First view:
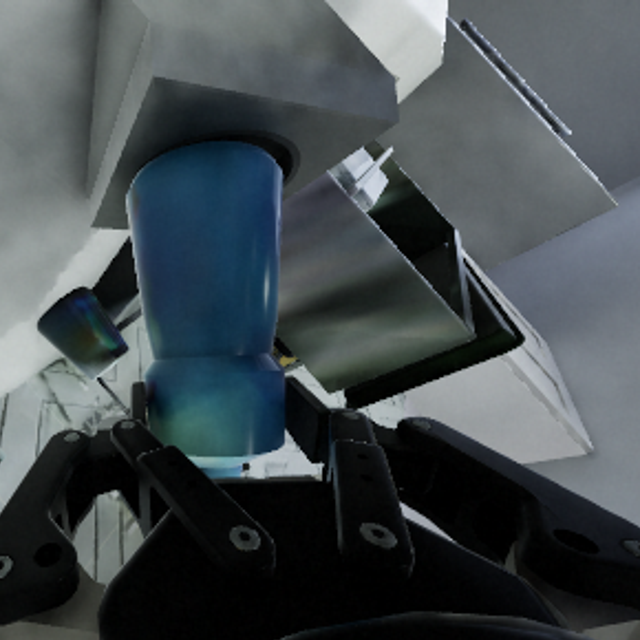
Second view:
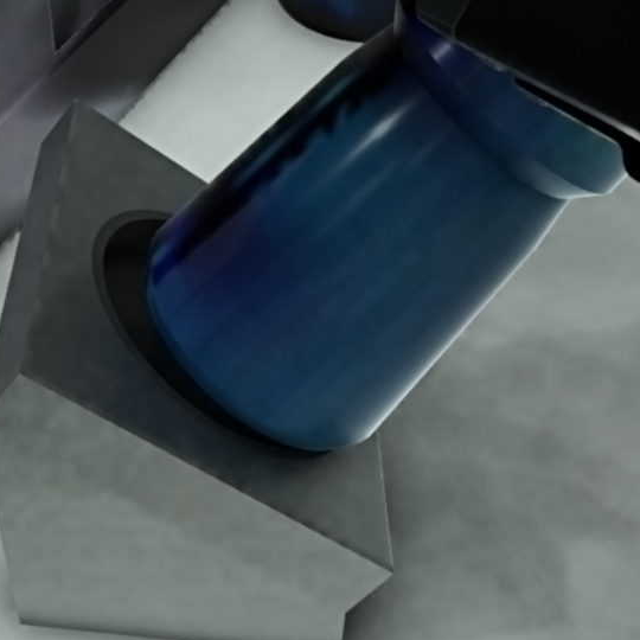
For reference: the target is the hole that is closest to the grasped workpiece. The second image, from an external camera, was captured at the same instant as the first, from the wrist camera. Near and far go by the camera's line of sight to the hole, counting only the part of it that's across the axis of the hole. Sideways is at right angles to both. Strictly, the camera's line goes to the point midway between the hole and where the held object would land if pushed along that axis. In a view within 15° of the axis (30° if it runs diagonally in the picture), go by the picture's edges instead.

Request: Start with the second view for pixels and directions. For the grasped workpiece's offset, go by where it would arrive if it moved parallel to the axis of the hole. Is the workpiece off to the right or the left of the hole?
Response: It's off to the right.

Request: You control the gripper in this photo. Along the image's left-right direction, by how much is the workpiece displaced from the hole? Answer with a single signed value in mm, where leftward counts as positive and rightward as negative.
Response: -7.3 mm
